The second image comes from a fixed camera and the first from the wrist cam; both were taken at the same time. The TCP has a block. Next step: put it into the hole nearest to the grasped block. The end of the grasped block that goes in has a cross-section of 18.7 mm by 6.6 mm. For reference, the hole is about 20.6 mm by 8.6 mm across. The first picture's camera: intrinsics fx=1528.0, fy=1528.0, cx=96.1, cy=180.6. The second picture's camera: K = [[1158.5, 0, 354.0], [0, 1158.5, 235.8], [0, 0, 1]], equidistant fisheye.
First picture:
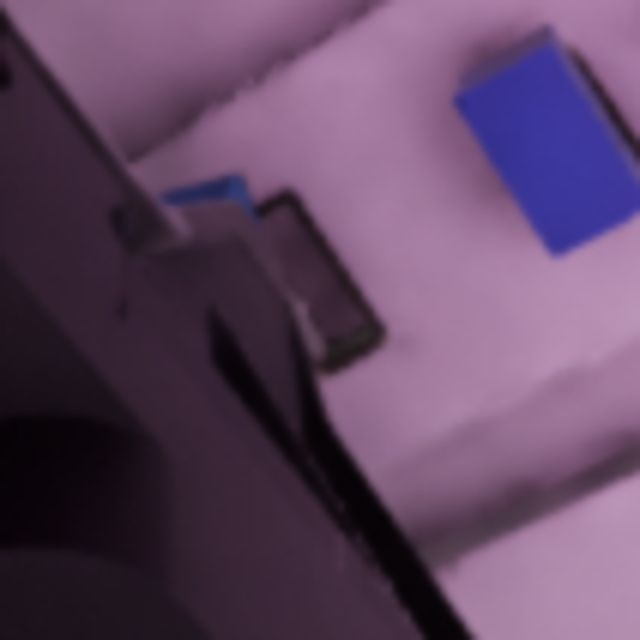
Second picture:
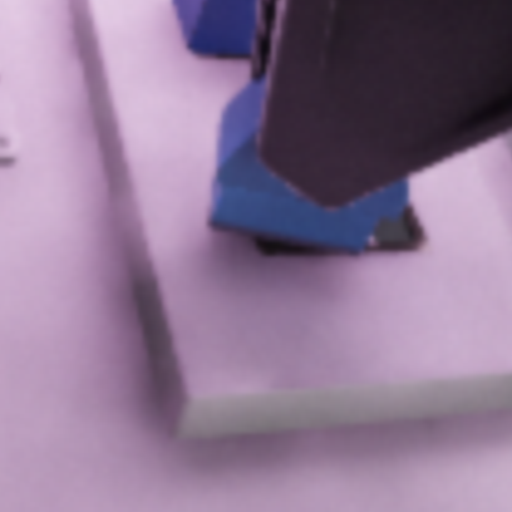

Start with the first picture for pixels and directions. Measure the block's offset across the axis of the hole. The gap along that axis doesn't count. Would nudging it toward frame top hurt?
Yes
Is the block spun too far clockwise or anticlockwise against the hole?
clockwise
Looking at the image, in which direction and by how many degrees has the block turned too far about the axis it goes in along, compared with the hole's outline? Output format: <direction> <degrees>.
clockwise 15
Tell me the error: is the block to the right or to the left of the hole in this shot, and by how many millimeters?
To the left, 7.6 millimeters
